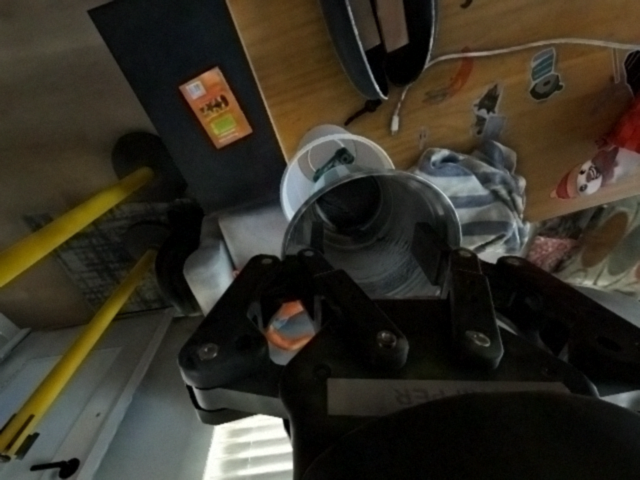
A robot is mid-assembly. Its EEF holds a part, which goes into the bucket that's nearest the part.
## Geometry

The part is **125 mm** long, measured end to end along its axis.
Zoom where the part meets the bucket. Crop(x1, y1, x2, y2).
crop(210, 70, 500, 360)
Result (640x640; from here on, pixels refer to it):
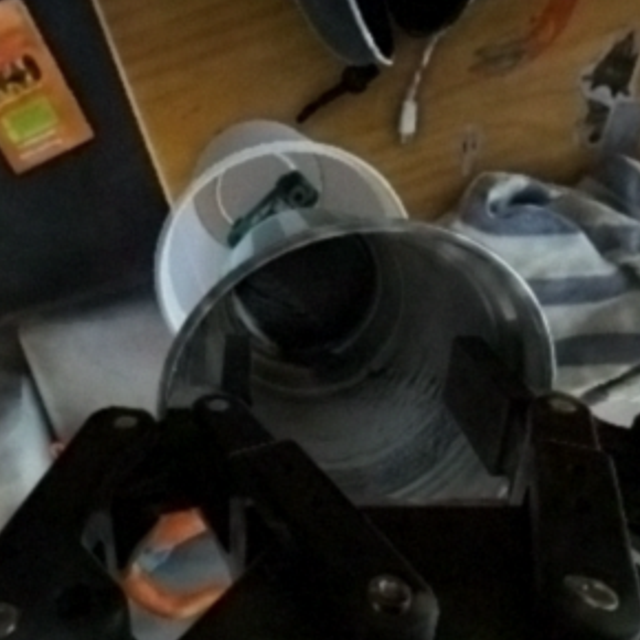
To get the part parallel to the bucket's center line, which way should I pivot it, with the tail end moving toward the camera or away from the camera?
Away
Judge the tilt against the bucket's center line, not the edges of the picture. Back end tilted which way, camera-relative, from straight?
Toward the camera.
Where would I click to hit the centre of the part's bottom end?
(300,282)
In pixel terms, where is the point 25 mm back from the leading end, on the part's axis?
(306,300)
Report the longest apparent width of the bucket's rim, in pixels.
250
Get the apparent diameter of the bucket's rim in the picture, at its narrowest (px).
225
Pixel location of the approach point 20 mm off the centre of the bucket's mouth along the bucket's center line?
(292,299)
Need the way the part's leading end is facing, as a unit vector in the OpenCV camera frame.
[-0.01, -0.42, 0.91]
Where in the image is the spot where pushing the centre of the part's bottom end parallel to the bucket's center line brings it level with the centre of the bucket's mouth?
(299,278)
